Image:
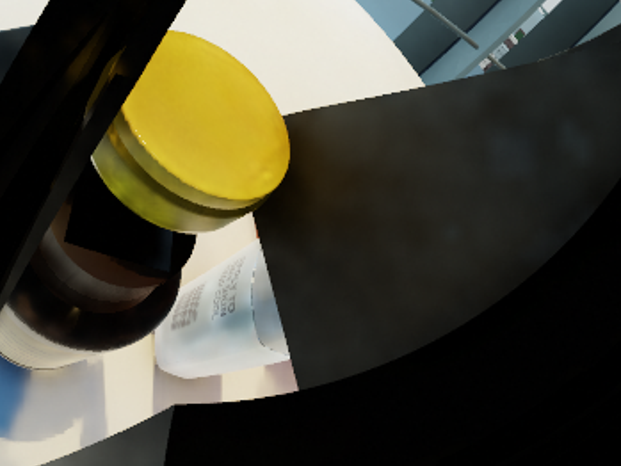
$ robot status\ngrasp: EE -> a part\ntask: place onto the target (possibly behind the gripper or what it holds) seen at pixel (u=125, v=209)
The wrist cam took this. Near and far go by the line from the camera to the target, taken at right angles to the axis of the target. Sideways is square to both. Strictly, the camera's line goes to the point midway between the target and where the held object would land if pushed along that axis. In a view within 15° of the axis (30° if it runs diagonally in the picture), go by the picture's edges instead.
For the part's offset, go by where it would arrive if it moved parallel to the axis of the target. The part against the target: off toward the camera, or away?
away
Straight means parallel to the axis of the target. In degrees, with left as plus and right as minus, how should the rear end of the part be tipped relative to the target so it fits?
+3°
